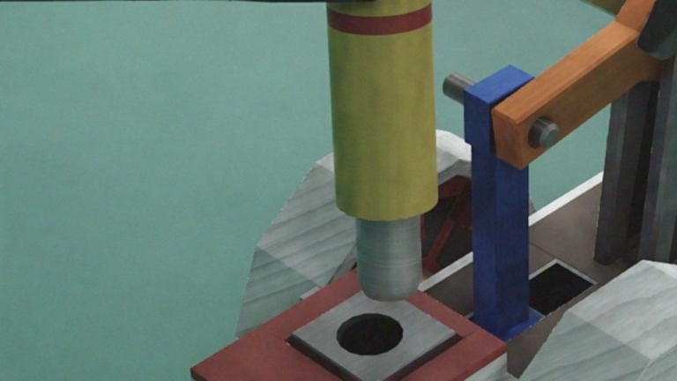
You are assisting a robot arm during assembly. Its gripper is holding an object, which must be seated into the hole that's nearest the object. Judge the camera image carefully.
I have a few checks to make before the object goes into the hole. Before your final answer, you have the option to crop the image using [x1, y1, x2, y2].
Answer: [220, 0, 590, 370]
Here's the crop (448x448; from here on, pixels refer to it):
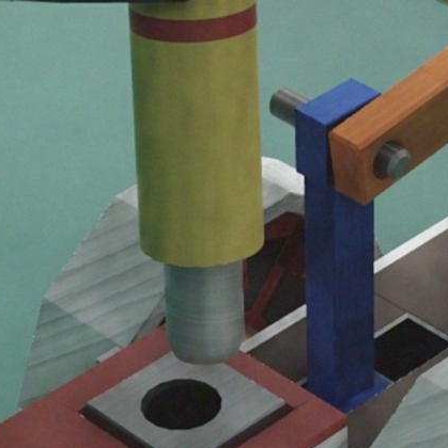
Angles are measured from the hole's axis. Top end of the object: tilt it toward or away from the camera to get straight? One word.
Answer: toward
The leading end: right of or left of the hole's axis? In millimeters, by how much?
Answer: 5.0 mm right
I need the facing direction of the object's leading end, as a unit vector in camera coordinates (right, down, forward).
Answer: [0.04, 0.93, 0.37]
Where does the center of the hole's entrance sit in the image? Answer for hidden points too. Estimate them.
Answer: [181, 404]
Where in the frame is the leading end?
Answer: [206, 351]
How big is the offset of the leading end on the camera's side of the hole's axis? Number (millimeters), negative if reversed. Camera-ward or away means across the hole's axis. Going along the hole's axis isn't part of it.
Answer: -2.6
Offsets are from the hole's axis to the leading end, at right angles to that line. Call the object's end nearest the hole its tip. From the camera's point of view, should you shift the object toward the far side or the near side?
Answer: The near side
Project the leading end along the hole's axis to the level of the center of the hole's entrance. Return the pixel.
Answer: [208, 393]
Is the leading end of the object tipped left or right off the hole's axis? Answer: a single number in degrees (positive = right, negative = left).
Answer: -1
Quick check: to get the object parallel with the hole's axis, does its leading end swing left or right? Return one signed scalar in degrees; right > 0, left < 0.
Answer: +1
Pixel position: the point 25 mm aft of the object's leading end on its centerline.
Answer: [201, 222]
